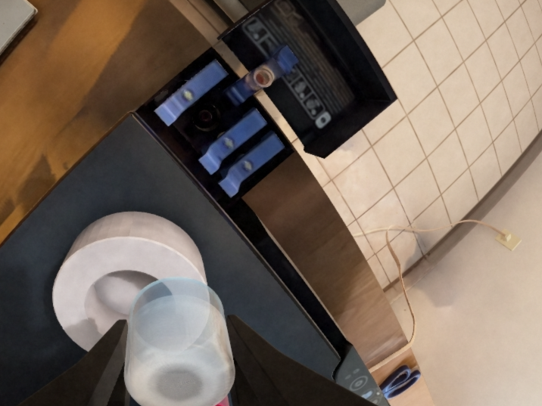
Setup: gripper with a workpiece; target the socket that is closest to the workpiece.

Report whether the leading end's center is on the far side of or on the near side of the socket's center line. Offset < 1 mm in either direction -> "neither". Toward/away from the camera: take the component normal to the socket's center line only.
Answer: near side

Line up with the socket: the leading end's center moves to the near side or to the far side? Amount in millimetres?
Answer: 8.0 mm to the far side

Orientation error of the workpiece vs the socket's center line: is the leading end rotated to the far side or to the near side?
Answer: far side

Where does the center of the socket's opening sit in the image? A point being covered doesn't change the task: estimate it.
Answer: (129, 309)

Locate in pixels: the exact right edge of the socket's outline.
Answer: (176, 312)

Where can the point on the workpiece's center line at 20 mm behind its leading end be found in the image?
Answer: (178, 352)

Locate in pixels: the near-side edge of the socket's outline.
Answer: (130, 270)

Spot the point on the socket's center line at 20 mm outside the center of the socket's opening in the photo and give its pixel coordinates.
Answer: (125, 342)

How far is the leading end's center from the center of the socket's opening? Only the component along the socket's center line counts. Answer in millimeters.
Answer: 14.0 mm

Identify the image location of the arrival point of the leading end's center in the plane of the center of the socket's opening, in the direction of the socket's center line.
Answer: (175, 296)

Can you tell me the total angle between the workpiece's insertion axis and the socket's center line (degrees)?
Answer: 4
